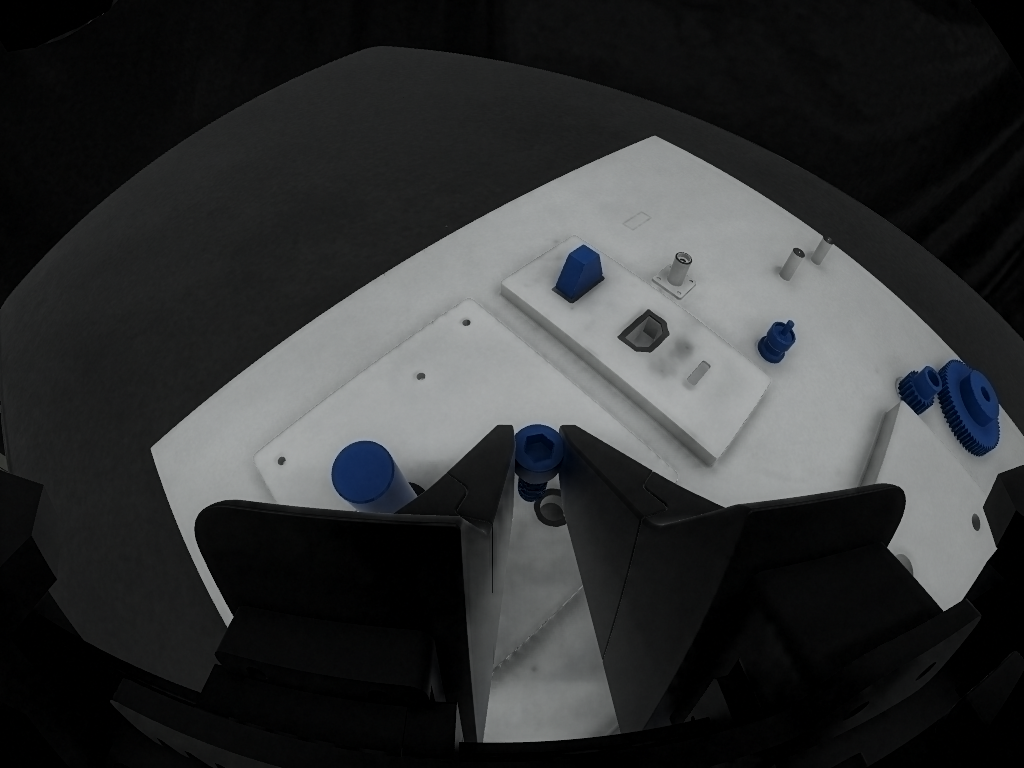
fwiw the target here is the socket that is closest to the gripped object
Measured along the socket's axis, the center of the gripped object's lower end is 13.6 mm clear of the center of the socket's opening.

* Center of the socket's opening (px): (553, 507)
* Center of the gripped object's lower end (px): (531, 488)
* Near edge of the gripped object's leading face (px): (527, 501)
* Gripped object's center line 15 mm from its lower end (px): (534, 469)
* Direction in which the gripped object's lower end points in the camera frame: [-0.02, 0.56, 0.83]
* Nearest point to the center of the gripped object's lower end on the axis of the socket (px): (558, 495)
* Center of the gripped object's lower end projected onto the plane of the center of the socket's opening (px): (529, 501)

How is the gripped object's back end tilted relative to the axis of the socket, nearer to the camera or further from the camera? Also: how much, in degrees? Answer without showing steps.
3 degrees further

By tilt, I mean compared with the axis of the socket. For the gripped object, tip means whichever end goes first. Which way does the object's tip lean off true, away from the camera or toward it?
Toward
